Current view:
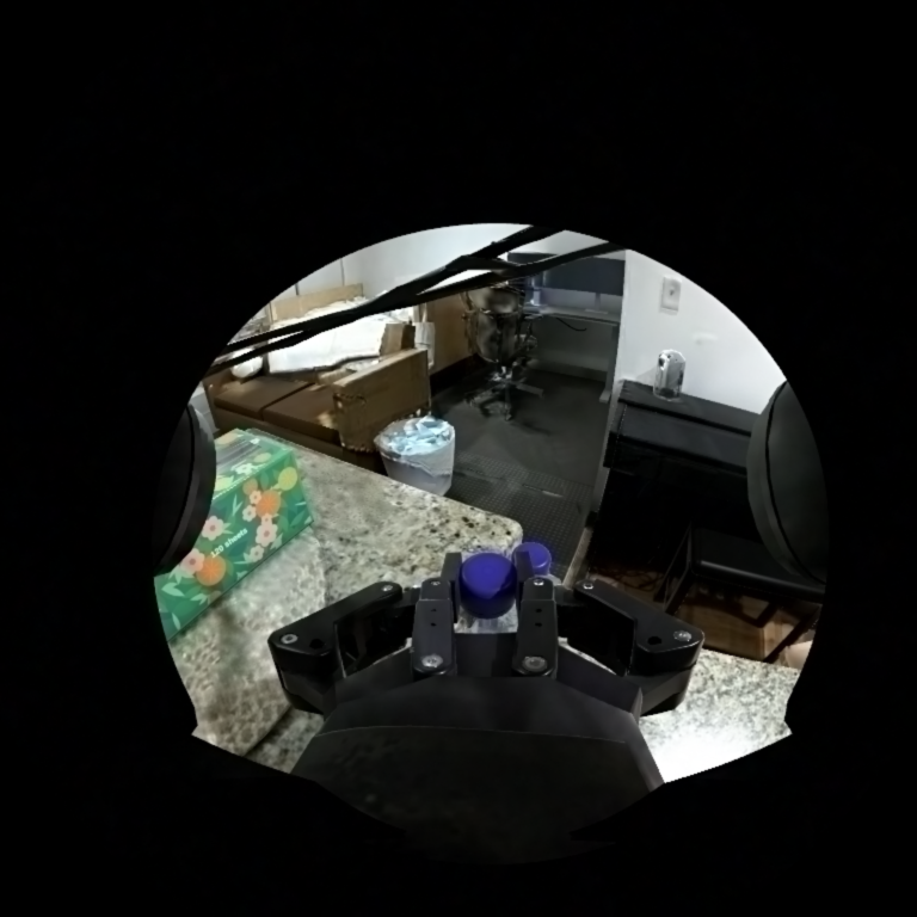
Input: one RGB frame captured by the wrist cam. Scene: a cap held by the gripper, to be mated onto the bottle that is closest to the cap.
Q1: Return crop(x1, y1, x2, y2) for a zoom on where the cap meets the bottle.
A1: crop(410, 530, 550, 670)
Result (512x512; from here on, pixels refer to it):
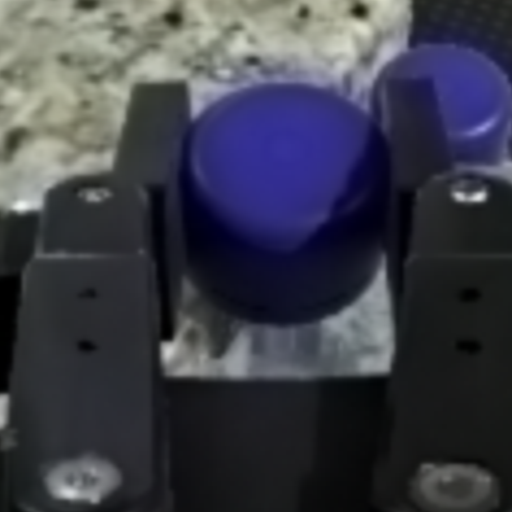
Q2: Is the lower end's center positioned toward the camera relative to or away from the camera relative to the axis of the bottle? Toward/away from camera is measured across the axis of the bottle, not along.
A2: Toward
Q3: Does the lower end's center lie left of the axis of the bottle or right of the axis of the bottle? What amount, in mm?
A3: 2.4 mm left
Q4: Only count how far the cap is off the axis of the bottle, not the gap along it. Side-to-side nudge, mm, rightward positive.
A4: 2.4 mm
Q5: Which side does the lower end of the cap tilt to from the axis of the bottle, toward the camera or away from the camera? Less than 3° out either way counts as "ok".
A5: ok
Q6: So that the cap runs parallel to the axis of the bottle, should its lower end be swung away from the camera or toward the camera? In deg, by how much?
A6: 0°
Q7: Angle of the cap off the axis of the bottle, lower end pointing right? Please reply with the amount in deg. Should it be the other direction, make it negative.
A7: 0
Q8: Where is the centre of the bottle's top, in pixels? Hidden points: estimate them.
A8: (289, 373)
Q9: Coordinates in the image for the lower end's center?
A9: (281, 243)
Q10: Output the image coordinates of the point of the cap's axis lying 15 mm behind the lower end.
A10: (284, 176)
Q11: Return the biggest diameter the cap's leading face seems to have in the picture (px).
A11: 206
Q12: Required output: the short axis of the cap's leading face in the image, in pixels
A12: 162
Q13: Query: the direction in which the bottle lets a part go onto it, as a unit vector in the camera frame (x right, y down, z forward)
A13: [0.03, 0.85, 0.52]
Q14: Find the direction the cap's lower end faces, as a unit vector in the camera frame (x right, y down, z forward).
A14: [0.02, 0.86, 0.52]
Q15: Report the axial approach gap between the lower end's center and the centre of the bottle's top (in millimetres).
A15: 39.9
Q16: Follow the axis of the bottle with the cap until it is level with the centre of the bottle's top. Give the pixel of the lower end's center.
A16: (273, 385)
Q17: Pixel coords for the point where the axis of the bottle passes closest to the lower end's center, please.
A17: (298, 229)
